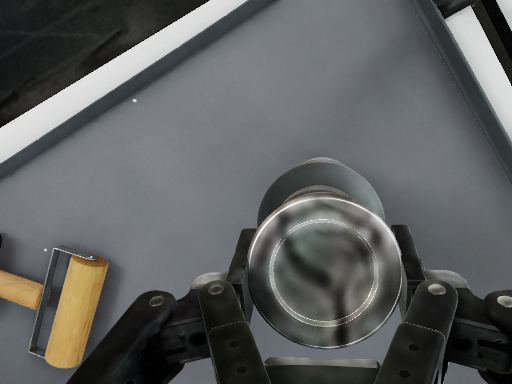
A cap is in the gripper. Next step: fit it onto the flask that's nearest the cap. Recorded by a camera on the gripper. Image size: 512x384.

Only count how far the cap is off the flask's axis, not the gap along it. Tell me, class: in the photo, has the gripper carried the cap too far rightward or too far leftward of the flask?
It has carried it too far rightward.
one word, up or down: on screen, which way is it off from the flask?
down
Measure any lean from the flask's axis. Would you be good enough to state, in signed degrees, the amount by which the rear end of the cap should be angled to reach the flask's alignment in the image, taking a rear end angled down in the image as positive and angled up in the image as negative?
+3°
